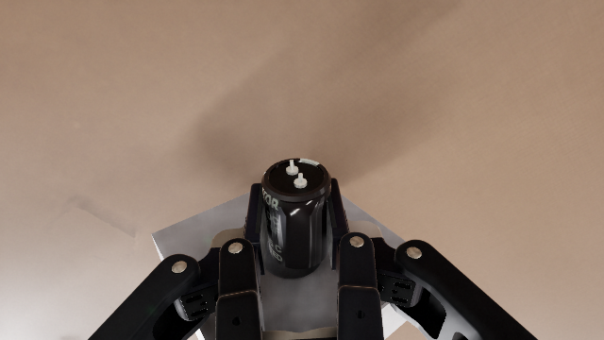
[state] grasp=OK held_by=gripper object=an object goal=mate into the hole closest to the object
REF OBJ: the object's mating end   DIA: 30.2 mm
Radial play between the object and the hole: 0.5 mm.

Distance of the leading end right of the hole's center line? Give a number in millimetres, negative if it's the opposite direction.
3.9

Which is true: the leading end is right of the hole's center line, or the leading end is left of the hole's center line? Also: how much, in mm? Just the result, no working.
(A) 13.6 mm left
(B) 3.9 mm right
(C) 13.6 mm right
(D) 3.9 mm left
B

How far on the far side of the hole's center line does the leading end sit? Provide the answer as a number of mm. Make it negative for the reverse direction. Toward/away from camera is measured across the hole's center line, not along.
2.2

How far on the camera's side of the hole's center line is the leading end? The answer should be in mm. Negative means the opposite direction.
-2.2

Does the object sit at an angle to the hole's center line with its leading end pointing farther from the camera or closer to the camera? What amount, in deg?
farther, 1°
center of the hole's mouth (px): (291, 253)
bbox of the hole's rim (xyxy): [260, 231, 322, 278]
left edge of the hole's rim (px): (260, 254)
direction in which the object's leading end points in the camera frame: [0.02, 0.82, 0.58]
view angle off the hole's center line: 42°
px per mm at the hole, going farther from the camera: 1.5
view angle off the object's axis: 42°
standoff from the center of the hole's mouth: 2.6 mm
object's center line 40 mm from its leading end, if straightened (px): (297, 182)
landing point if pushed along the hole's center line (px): (299, 249)
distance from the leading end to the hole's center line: 4.5 mm
